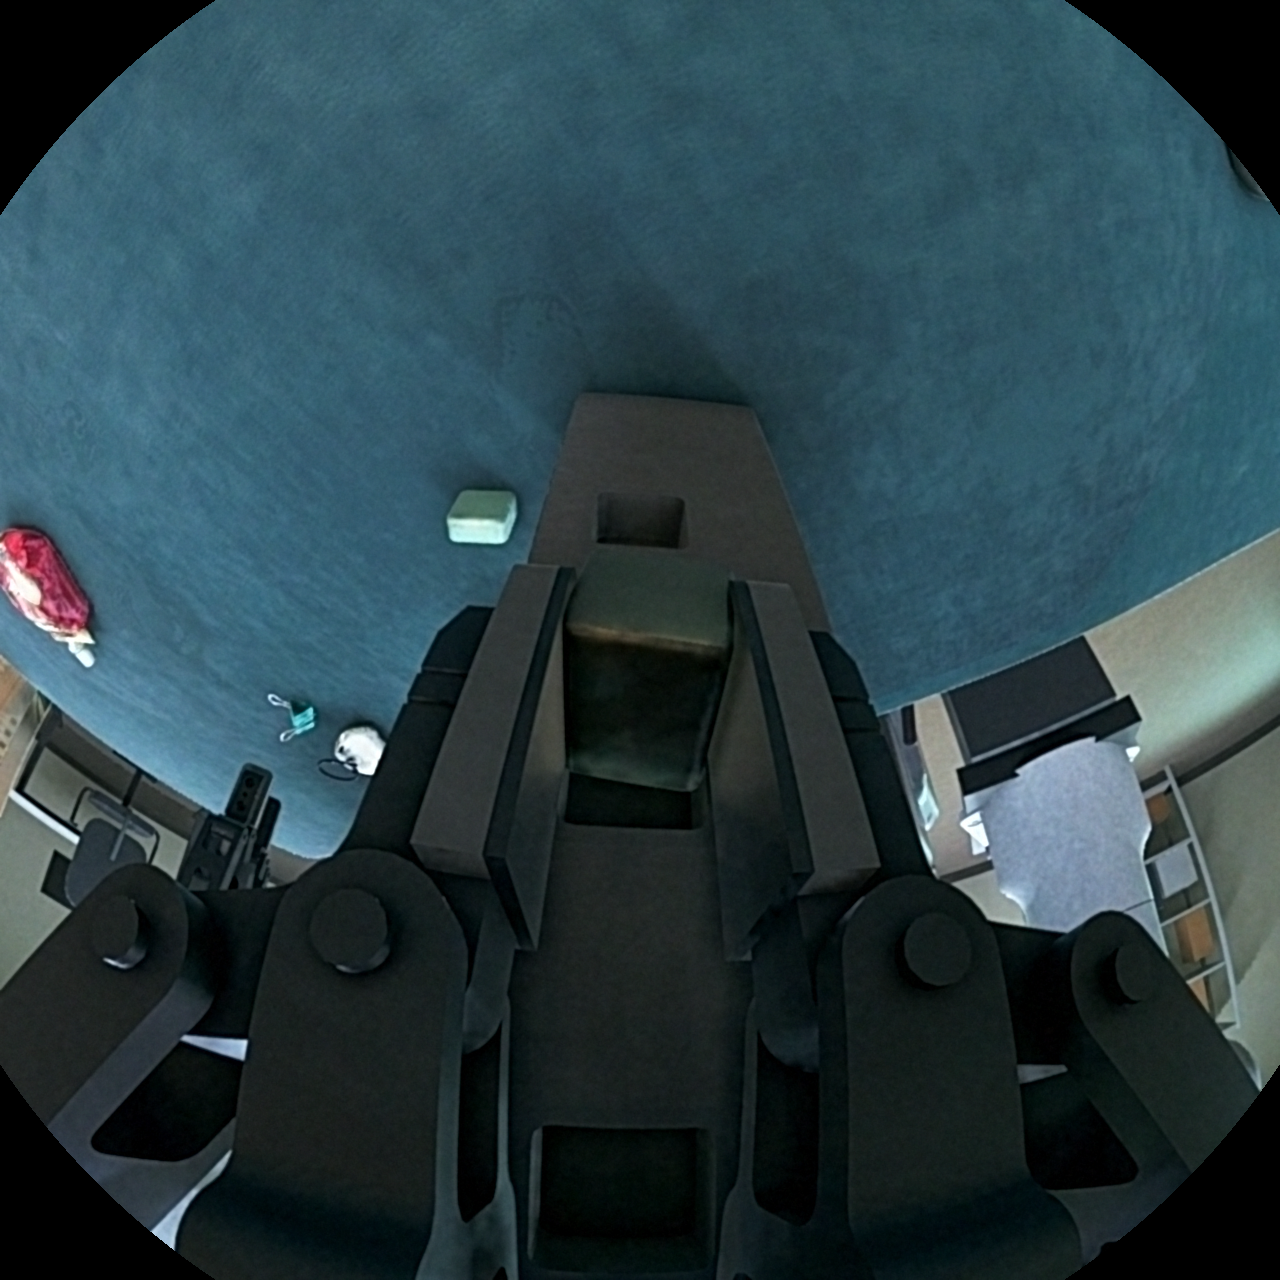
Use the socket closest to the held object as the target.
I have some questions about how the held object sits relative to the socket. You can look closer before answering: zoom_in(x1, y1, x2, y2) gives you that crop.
zoom_in(460, 540, 890, 970)
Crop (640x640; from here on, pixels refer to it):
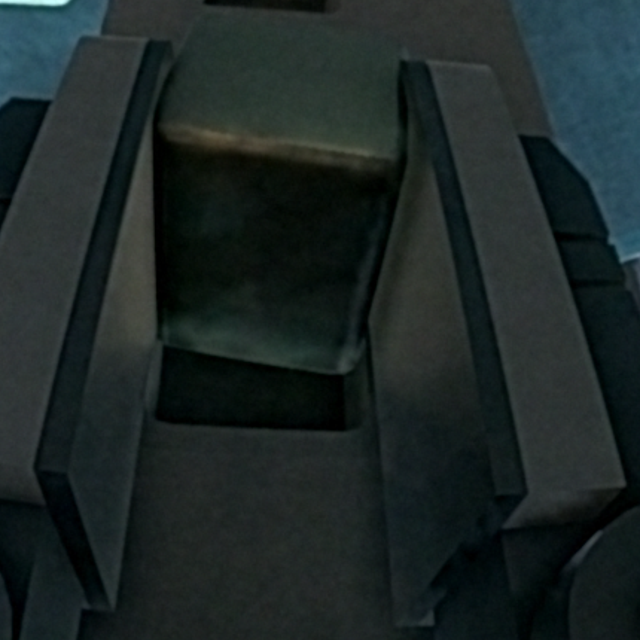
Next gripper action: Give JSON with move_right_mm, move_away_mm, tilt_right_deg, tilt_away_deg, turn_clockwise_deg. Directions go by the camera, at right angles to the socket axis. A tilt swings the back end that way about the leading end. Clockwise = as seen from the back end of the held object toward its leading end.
{"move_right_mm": 0.0, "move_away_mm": -0.1, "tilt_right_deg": 1, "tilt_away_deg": -11, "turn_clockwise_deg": -8}
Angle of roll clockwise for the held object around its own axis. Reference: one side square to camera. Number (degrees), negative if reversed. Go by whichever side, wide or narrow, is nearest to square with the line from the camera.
+4
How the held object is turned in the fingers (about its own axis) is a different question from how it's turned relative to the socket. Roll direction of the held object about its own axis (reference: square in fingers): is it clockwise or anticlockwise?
Clockwise
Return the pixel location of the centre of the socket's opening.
(259, 330)
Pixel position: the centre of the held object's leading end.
(264, 289)
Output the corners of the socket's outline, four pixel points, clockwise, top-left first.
(163, 237), (359, 249), (370, 432), (142, 421)
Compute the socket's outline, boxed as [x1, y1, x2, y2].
[142, 237, 370, 432]
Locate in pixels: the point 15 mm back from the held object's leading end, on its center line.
(280, 159)
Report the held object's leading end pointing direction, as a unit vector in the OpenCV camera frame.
[-0.08, 0.80, 0.59]
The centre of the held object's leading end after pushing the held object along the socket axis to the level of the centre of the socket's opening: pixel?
(259, 329)
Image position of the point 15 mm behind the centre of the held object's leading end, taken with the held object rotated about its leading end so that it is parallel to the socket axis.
(279, 185)
